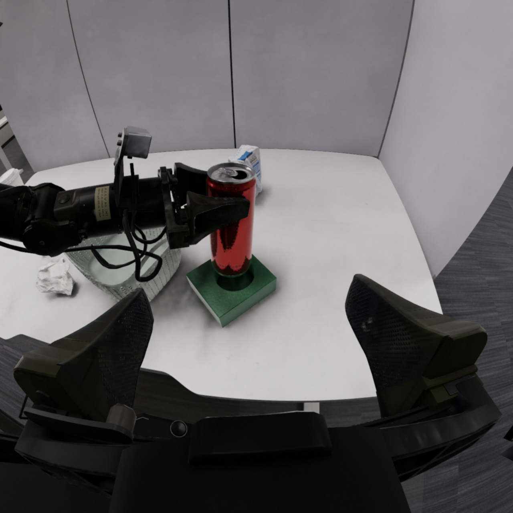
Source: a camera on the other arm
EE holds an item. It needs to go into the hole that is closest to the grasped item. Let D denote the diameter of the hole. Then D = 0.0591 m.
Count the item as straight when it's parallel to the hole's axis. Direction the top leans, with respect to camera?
Away from the camera.
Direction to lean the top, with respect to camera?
Toward the camera.
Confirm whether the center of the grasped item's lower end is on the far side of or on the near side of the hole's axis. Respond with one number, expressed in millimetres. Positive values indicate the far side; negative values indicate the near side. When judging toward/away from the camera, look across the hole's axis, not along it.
13
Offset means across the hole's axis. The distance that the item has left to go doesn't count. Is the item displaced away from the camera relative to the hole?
Yes
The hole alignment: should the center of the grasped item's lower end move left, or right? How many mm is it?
2 mm right
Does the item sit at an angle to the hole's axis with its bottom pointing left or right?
Left
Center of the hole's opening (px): (234, 273)
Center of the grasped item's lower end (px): (231, 264)
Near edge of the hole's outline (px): (237, 290)
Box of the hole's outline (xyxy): [214, 257, 254, 291]
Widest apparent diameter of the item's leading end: 36 px
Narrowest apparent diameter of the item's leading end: 25 px
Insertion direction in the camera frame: [0.02, 0.61, 0.79]
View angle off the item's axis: 45°
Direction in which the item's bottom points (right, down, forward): [-0.06, 0.73, 0.68]
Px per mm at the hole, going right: 0.7
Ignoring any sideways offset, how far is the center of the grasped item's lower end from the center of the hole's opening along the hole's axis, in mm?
Hard to tell from this far: about 0 to 24 mm. A closer look would help.
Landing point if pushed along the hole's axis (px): (231, 266)
